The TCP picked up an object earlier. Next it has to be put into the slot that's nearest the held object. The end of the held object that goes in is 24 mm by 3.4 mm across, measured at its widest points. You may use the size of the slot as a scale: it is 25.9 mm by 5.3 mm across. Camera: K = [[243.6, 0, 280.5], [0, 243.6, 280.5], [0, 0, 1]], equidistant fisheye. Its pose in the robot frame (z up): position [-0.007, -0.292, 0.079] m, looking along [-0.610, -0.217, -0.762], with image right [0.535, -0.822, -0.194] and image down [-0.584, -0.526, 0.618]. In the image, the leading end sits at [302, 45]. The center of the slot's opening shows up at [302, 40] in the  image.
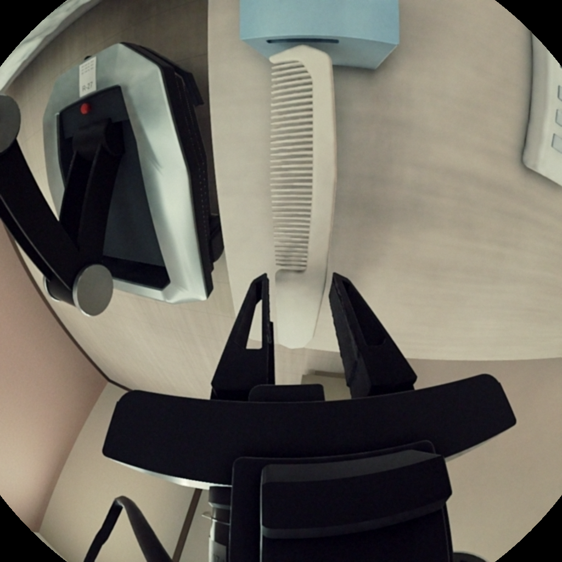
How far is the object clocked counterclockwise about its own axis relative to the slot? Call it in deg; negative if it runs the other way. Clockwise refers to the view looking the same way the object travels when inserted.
+8.3

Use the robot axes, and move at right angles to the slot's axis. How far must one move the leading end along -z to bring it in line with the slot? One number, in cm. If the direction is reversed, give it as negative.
+0.05

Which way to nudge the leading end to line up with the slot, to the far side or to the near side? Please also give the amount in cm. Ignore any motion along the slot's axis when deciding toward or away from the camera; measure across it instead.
0.04 cm to the far side

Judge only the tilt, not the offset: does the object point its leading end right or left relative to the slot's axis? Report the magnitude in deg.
0.0°

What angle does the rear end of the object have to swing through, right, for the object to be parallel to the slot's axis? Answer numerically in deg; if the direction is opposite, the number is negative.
0.0

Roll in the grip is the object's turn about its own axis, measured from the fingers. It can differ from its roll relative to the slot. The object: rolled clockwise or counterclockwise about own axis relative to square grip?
counterclockwise

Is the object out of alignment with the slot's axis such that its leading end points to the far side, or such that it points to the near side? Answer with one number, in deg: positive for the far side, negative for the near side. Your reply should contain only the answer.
-0.3

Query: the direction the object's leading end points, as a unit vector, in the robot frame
[0.84, 0.55, 0.01]

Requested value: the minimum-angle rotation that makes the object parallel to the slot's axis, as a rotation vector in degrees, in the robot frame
[0, 0, 0]

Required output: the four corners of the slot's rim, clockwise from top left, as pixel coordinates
[264, 40], [339, 39], [339, 43], [268, 43]

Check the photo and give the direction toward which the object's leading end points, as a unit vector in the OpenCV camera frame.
[0.00, -0.77, -0.63]

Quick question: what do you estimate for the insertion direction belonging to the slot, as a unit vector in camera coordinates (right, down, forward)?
[0.00, -0.78, -0.63]

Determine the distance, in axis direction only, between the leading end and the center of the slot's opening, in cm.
0.23

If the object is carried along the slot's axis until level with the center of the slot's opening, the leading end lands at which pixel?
[302, 39]

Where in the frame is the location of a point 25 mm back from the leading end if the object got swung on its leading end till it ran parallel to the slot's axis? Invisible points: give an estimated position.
[301, 106]

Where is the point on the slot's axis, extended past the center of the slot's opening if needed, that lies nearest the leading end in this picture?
[302, 45]

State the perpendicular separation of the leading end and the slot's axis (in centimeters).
0.05
